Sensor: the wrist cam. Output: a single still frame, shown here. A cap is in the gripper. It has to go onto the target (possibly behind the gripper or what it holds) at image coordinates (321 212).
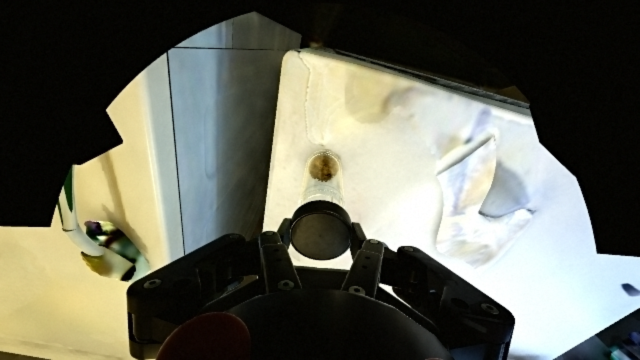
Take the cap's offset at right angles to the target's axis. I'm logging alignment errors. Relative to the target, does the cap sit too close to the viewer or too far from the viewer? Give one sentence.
It sits too close to the viewer.
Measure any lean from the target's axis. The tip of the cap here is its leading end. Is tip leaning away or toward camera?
away
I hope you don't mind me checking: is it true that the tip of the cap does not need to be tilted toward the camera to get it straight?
No
